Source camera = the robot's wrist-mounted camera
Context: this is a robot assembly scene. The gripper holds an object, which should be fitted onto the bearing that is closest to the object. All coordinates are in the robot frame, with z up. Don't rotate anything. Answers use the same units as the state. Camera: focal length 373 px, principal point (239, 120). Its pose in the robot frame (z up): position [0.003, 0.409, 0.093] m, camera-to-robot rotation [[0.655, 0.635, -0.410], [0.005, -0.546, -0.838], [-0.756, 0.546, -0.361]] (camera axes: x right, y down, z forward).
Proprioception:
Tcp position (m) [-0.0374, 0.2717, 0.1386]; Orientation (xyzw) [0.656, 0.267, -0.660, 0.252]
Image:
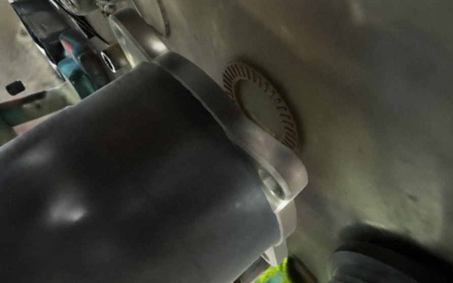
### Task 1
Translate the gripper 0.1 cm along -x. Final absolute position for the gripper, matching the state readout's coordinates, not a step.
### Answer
[-0.0384, 0.2717, 0.1386]
